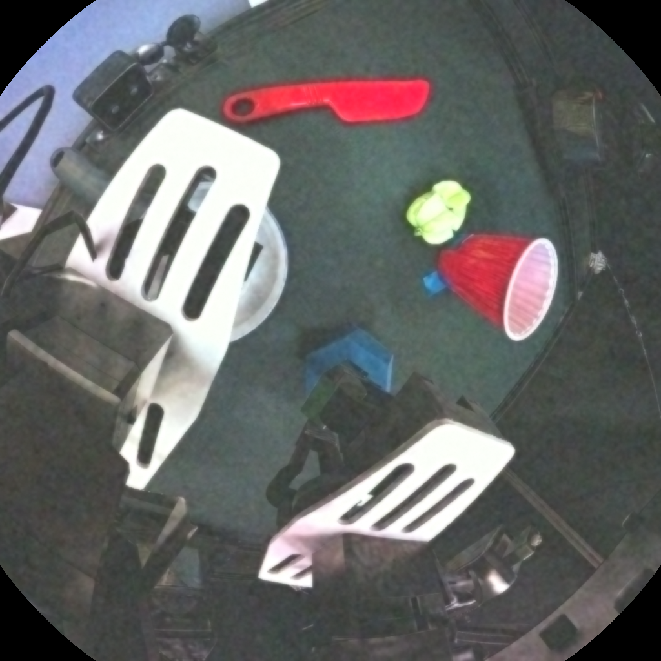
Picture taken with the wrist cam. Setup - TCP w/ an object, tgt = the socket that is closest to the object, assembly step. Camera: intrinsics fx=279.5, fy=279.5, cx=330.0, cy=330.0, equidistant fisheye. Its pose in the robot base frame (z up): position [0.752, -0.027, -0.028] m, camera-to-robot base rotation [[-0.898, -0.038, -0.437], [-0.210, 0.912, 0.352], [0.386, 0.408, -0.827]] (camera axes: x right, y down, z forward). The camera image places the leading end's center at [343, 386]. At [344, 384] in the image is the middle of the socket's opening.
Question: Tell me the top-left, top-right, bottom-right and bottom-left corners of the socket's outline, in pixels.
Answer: [345, 356], [369, 374], [343, 409], [320, 392]
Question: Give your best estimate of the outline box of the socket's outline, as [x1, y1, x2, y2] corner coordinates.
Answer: [320, 356, 369, 409]
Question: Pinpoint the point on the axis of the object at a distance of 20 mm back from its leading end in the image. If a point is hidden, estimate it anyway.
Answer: [332, 394]
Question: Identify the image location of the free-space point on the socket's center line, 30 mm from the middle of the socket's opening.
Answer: [333, 397]
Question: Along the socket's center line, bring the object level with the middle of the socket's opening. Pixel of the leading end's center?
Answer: [346, 381]
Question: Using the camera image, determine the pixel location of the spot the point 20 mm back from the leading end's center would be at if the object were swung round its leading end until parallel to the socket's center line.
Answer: [335, 395]
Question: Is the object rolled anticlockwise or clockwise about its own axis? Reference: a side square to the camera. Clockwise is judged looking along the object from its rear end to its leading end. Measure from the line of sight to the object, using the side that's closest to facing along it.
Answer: Anticlockwise
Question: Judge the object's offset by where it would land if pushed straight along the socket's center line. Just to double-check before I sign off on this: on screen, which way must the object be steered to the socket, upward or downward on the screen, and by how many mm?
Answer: Downward, 2.3 mm
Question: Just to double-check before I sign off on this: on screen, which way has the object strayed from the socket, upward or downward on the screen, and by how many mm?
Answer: Upward, 2.3 mm
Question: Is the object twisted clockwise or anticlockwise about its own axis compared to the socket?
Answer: Anticlockwise
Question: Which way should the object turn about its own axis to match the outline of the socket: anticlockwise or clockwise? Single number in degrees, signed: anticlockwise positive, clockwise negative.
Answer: -3
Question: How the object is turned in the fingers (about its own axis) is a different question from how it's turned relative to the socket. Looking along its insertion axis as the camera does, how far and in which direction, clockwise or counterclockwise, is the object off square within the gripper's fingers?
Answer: It's 2° counterclockwise off square in the fingers.
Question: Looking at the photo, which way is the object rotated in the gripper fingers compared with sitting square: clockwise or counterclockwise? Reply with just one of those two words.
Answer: counterclockwise
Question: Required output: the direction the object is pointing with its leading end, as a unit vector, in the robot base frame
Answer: [-0.77, 0.13, -0.62]
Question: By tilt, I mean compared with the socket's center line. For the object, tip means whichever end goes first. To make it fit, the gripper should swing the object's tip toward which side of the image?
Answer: Left
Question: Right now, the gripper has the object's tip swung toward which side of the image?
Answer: Right
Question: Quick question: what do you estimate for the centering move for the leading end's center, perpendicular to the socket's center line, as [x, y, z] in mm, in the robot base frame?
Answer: [1.4, 2.7, -0.8]
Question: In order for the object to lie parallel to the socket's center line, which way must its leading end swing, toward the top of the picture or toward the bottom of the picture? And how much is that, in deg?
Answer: 2° up
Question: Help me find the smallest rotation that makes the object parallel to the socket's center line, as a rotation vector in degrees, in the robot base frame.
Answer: [-1, -7, -1]
